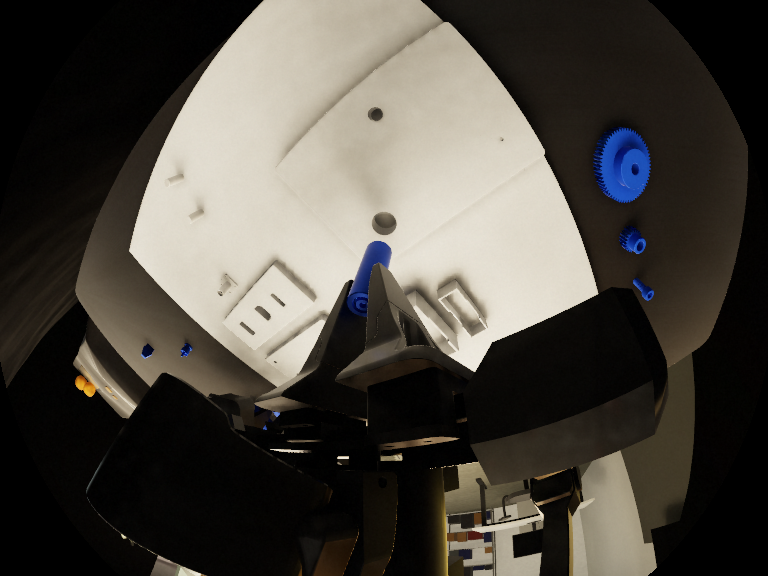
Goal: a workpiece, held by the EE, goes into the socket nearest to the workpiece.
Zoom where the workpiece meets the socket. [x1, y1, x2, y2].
[290, 170, 430, 310]
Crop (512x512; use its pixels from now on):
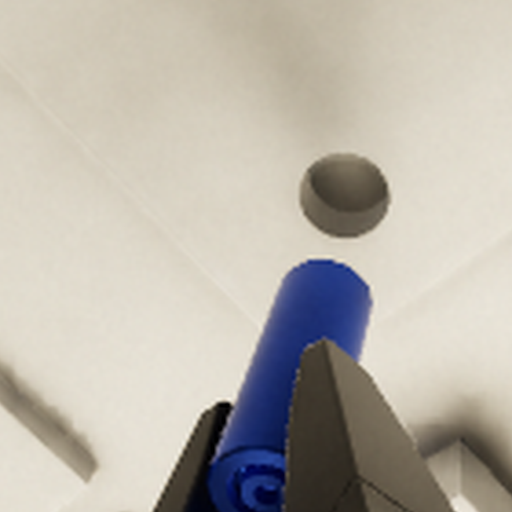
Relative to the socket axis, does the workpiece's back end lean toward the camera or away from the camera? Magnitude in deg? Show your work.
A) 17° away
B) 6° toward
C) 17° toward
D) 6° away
If it were straight, the workpiece would be seen about 27° from end-on
It's seen about 33° from end-on
Its back end leans 33 - 27 = 6° away from the camera, so its leading end points toward the camera
Answer: D
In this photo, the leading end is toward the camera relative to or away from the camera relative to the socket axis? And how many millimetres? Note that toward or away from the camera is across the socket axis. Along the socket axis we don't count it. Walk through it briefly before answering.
Leading end at (325, 299), socket at (344, 196)
Gap along the axis ≈ 22.8 mm
Pushed straight in, it lands at (339, 247)
Its miss has a component of 50.3 px away from the camera
Scale that way ≈ 4.93 px/mm
Offset = 50.3 / 4.93 = 10.2 mm
Answer: Away, 10.2 mm
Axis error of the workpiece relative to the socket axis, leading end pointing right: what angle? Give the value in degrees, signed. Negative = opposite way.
1
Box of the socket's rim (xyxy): [299, 153, 389, 238]
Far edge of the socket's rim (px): (333, 236)
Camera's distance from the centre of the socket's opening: 18.3 cm
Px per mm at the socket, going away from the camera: 5.0
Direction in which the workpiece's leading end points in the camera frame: [0.14, -0.63, 0.76]
